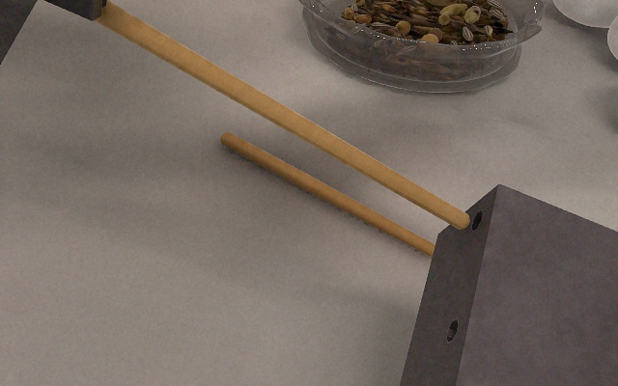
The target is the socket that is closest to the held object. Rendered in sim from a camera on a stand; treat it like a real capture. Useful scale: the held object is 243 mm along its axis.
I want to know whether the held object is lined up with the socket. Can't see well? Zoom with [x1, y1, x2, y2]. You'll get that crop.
[380, 140, 540, 300]
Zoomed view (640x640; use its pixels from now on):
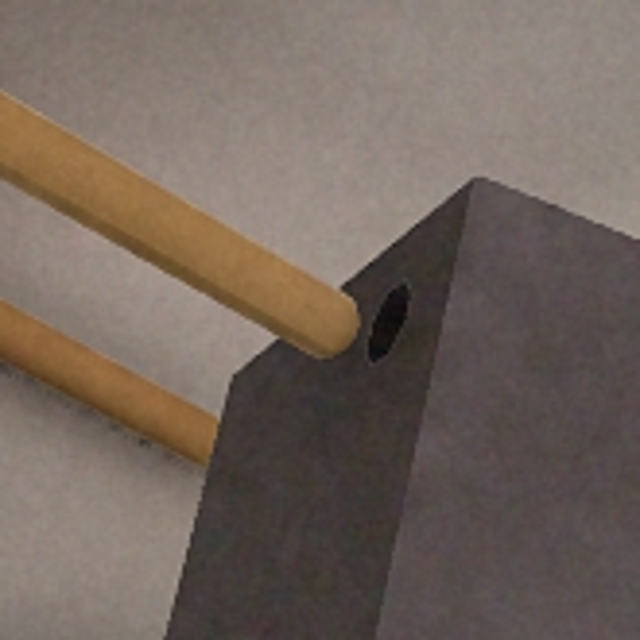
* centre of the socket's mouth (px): [388, 322]
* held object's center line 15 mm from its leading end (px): [162, 228]
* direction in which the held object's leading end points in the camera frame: [0.86, 0.50, 0.04]
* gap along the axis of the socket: 3 mm
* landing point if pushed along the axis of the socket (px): [388, 352]
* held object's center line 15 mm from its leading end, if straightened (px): [149, 256]

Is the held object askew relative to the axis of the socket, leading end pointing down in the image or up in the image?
down

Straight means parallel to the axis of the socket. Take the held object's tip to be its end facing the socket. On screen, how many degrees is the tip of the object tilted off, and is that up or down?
8.3°, down

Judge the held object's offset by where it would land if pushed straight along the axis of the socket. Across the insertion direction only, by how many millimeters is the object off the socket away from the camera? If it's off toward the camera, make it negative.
-2 mm

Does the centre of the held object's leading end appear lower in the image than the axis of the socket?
yes

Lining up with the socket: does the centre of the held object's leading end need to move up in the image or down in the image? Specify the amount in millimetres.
2 mm up
